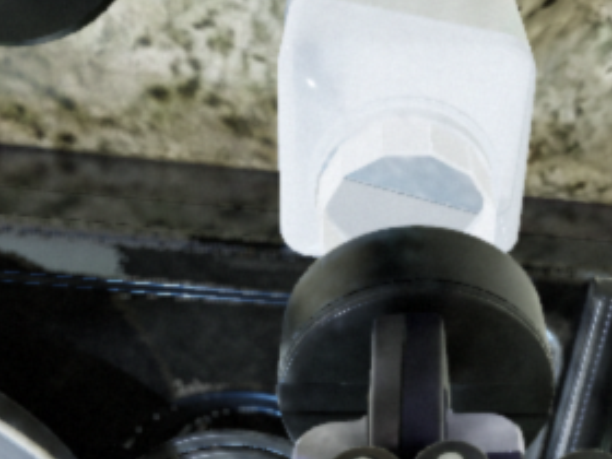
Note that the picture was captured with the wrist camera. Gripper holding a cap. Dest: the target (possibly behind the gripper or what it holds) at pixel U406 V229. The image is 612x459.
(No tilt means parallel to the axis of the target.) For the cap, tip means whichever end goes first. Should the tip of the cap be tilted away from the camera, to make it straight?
Yes

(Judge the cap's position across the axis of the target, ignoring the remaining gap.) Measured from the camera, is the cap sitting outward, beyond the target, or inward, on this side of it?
Inward

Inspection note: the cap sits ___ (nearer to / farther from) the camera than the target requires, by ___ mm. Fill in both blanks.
Nearer to, 14.5 mm
